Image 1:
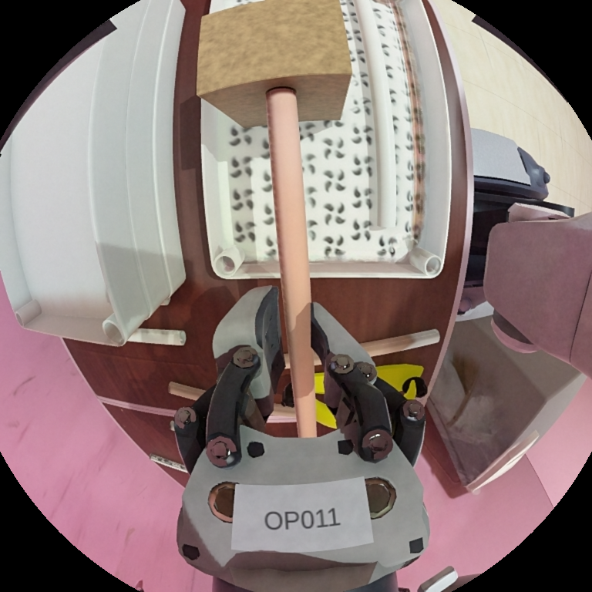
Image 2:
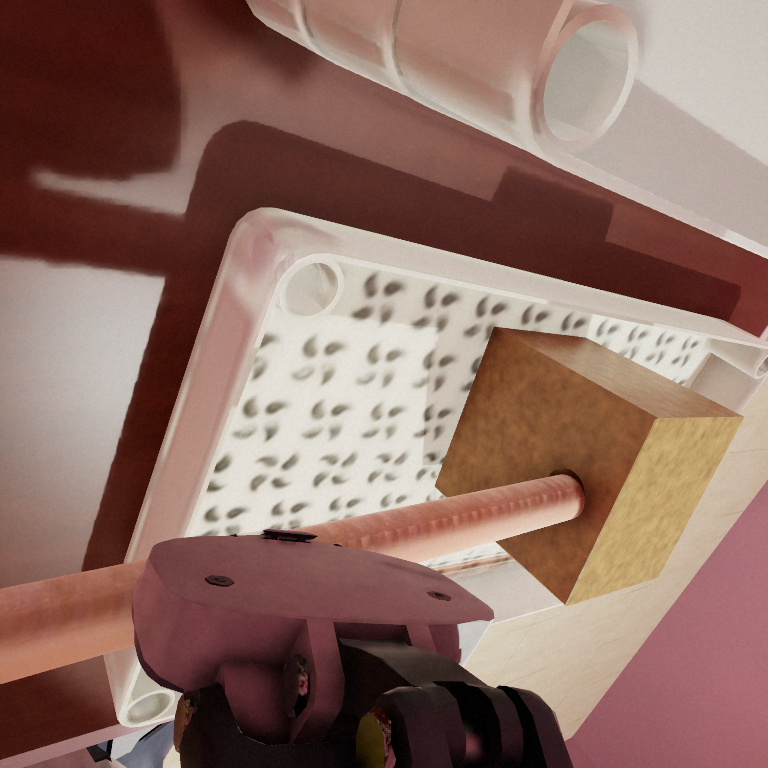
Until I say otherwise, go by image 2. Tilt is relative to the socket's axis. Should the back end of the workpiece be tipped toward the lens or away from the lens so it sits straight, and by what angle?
Away from the lens, 2°

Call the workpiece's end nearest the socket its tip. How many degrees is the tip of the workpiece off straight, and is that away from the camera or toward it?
2°, away from the camera

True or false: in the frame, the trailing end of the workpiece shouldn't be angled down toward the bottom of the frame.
True

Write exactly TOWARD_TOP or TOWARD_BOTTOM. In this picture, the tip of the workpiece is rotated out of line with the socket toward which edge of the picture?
TOWARD_TOP

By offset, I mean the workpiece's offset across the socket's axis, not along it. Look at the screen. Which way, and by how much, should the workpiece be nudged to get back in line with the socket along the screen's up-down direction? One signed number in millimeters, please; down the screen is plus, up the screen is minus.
-1.8 mm

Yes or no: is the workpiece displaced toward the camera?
Yes
